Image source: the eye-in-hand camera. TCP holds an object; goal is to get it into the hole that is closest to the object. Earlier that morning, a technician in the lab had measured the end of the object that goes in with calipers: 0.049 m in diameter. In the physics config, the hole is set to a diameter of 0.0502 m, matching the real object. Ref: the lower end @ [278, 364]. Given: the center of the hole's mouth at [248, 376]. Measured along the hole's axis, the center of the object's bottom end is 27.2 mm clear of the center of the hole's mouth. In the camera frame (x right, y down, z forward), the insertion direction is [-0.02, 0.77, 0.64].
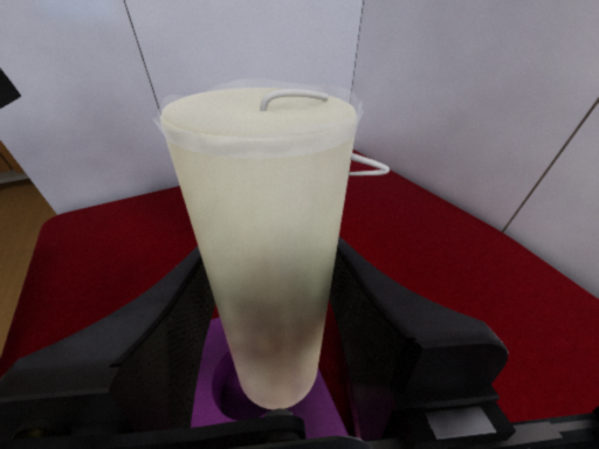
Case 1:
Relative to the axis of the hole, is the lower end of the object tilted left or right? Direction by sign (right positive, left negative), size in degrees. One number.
-0.7
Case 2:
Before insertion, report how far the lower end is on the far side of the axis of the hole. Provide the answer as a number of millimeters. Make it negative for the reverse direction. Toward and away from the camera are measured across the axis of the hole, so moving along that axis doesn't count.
-8.5
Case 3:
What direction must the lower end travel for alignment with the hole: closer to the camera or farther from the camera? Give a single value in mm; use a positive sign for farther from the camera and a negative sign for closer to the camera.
8.5
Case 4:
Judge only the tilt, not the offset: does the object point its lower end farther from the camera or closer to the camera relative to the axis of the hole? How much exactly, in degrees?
closer, 1.2 degrees
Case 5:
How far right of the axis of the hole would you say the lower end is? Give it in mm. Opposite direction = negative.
20.1
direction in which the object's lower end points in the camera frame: [-0.03, 0.79, 0.62]
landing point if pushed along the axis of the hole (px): [279, 380]
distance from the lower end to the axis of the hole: 21.8 mm
